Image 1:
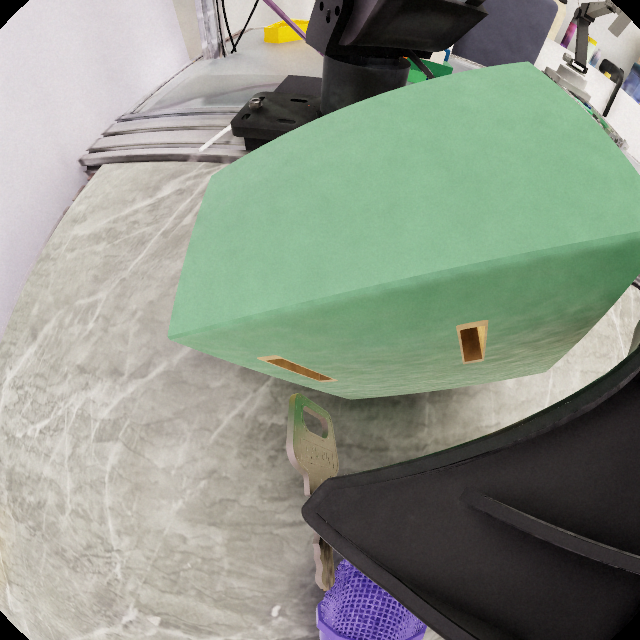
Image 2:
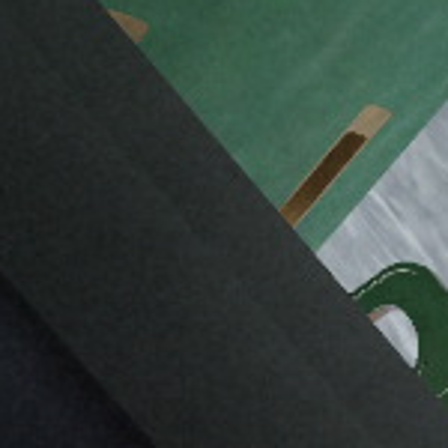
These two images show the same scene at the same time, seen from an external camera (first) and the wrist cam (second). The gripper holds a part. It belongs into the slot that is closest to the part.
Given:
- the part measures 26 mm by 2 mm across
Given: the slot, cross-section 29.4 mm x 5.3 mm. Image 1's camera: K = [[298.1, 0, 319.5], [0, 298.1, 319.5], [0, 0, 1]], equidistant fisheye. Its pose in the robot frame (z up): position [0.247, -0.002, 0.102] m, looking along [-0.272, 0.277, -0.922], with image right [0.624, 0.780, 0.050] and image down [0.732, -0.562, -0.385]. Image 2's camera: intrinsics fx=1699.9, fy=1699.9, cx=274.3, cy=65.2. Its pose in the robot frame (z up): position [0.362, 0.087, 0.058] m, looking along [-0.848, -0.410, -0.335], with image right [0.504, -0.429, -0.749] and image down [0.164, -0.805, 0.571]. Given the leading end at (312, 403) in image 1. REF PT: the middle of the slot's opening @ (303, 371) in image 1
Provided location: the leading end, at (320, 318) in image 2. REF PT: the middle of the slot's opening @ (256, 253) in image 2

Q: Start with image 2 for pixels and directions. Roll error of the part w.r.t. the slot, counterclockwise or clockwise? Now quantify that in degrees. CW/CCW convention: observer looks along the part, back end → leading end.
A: clockwise, 2°
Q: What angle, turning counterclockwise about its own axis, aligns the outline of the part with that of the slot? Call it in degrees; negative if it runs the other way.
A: 2
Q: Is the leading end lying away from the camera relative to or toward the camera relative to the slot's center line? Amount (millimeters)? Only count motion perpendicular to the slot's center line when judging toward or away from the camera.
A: toward, 2.8 mm
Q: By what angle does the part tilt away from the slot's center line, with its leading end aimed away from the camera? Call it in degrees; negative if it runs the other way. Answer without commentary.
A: 8
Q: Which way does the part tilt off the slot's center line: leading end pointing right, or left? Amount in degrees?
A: right, 15°
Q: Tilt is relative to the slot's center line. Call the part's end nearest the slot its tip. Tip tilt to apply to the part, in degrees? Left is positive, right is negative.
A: +15°
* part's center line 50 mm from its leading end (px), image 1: (326, 585)
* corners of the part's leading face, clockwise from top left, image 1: (289, 391), (296, 389), (330, 413), (325, 414)
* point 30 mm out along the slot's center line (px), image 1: (301, 474)
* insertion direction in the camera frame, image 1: [0.01, -0.92, 0.39]
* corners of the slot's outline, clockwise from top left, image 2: (347, 130), (368, 137), (170, 369), (144, 370)
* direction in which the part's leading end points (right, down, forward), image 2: [-0.42, -0.74, 0.53]
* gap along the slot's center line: 9.5 mm
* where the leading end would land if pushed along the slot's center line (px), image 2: (249, 245)
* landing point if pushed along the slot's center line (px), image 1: (312, 371)
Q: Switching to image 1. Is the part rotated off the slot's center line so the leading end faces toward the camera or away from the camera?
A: away
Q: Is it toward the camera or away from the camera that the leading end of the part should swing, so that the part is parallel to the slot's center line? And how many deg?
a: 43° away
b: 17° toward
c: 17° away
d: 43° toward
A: b
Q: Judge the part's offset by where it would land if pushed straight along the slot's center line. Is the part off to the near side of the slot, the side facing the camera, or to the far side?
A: near
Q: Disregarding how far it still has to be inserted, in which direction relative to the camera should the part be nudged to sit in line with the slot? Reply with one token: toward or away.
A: away
